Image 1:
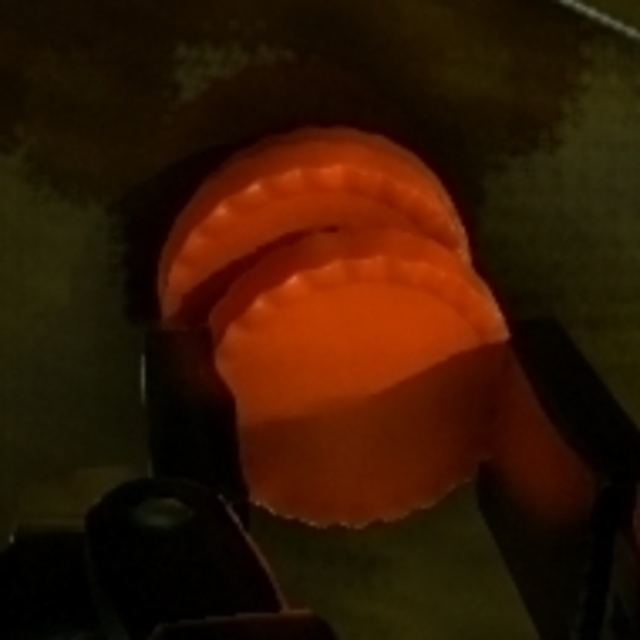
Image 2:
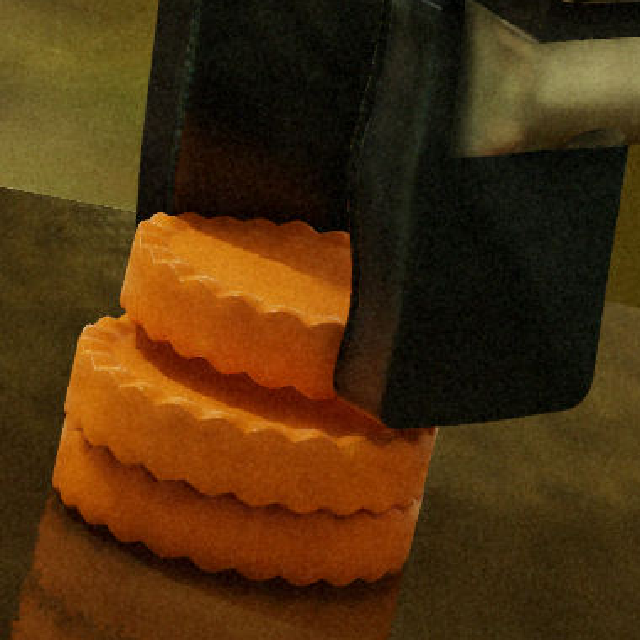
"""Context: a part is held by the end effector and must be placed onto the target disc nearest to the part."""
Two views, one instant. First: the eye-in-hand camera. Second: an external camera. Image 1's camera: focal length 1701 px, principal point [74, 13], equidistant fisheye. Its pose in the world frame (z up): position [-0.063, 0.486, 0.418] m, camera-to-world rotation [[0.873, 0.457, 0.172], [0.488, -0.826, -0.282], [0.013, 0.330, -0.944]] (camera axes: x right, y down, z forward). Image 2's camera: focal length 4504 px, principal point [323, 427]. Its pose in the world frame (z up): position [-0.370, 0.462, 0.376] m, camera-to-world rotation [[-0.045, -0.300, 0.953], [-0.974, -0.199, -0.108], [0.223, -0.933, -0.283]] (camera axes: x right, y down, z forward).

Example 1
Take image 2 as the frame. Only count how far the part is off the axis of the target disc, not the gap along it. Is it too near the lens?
No
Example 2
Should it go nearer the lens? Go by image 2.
Yes
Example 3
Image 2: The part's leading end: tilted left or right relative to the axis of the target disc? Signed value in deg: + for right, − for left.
-1
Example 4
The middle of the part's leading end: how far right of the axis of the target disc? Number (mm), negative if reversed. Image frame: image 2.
2.4
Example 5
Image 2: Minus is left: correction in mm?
-2.4 mm
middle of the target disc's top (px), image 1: [319, 311]
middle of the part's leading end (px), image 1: [351, 363]
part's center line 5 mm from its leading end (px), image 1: [358, 390]
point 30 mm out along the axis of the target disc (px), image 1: [367, 481]
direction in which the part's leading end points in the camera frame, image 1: [0.00, -0.35, 0.94]
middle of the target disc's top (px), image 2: [261, 372]
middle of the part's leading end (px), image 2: [296, 344]
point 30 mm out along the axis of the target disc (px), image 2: [339, 38]
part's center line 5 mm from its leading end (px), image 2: [310, 290]
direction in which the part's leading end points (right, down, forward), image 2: [-0.24, 0.93, 0.28]
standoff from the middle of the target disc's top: 1.6 mm
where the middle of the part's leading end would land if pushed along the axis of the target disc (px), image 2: [292, 361]
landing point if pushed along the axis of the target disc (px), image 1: [348, 355]
